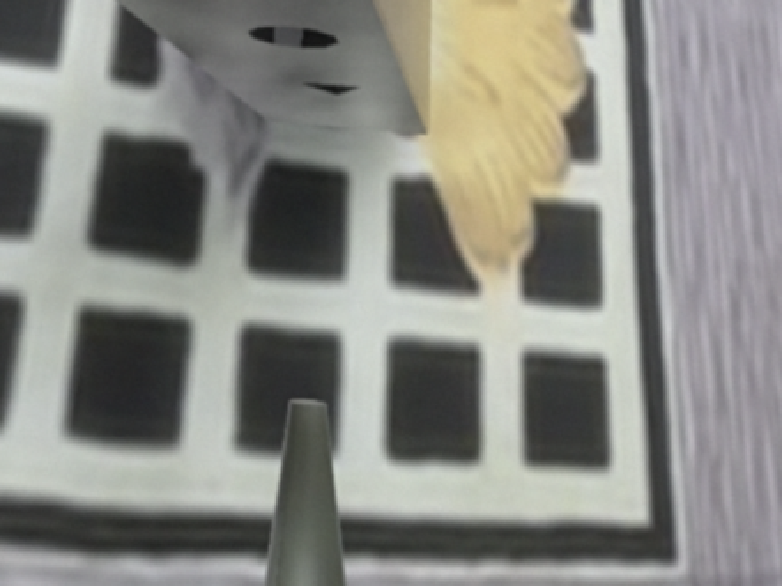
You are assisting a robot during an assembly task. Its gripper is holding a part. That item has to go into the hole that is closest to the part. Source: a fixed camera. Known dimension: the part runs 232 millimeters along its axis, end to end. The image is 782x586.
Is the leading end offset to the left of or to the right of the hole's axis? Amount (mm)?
Right, 2.8 mm
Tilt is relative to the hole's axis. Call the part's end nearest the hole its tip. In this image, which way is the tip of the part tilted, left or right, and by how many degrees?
Left, 2 degrees
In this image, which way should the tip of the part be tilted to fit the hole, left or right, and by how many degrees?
Right, 2 degrees
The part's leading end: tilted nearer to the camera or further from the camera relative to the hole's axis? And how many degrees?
Nearer, 1 degree
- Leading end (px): [308, 401]
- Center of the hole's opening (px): [292, 37]
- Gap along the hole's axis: 26.1 mm
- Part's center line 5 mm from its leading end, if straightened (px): [303, 483]
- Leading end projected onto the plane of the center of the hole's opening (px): [328, 37]
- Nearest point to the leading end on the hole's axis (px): [268, 392]
